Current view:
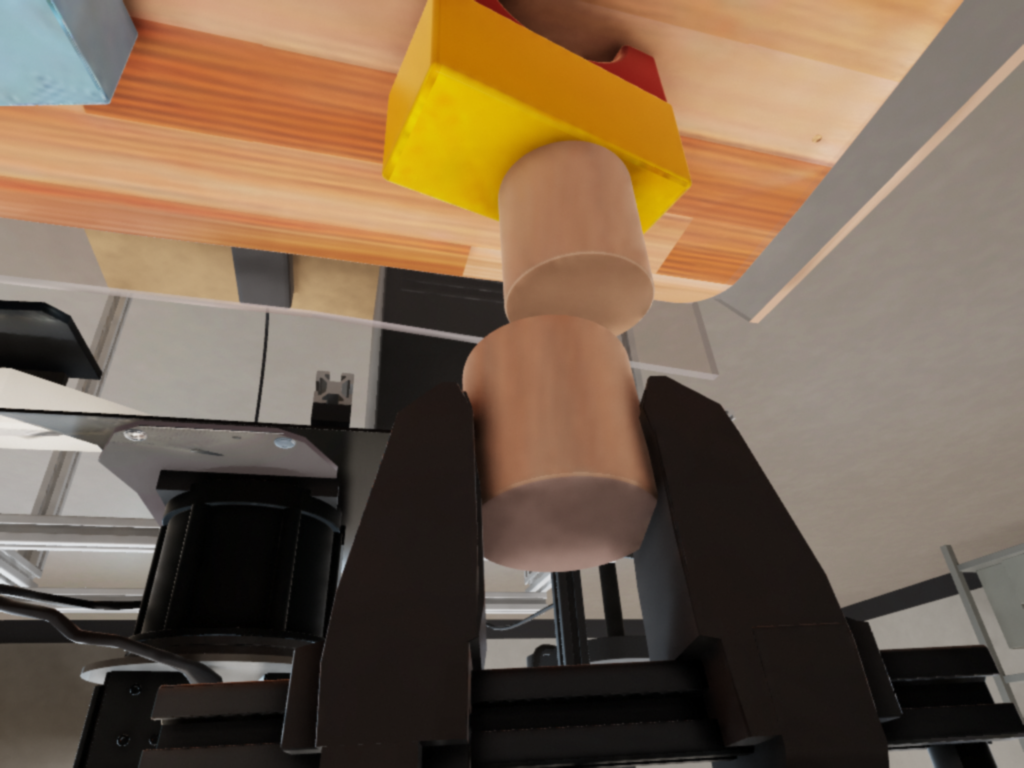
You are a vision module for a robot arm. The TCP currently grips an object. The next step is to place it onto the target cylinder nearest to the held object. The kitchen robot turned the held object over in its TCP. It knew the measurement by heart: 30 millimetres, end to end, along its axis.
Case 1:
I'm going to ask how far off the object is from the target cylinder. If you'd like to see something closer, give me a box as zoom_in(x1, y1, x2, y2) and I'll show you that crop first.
zoom_in(200, 130, 750, 680)
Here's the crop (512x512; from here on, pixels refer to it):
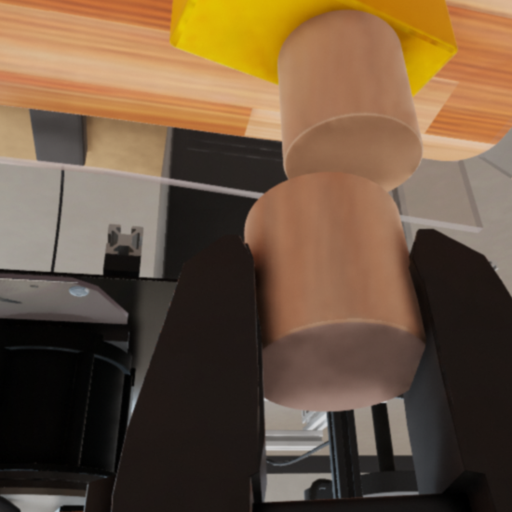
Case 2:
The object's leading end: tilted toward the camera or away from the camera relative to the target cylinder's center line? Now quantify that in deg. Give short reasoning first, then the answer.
If it were straight, the object would be seen about 58° from end-on
It's seen about 48° from end-on
Its back end leans 58 - 48 = 10° toward the camera, so its leading end points away from the camera
Answer: 10° away
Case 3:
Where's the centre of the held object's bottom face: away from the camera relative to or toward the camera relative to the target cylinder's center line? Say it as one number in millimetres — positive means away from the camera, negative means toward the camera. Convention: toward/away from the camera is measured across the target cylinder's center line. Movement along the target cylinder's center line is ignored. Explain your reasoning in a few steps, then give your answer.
Leading end at (321, 226), target cylinder at (353, 163)
Gap along the axis ≈ 15.8 mm
Pushed straight on, it lands at (315, 161)
Its miss has a component of 6.7 px toward the camera
Scale that way ≈ 3.04 px/mm
Offset = 6.7 / 3.04 = 2.2 mm
Answer: -2.2
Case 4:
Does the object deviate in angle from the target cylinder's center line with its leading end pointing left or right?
left
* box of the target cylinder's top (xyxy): [283, 114, 423, 202]
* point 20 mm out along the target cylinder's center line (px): (364, 247)
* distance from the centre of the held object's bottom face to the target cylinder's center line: 7.9 mm
